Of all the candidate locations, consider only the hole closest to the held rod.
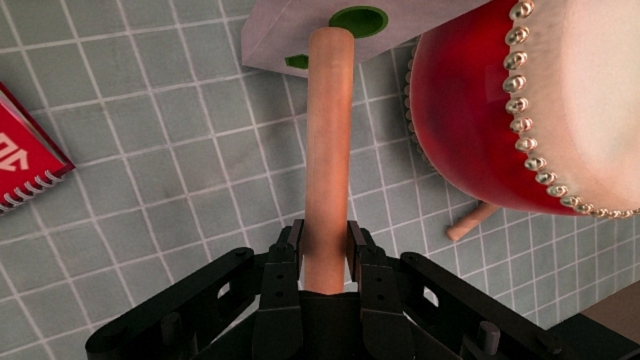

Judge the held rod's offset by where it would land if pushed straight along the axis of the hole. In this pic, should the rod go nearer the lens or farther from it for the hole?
Farther
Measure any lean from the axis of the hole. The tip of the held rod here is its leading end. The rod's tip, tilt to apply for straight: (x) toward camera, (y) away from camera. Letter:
y
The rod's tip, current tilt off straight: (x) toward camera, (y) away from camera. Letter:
x
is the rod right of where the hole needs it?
no
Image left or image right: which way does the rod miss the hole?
Image left
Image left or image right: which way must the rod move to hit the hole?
Image right
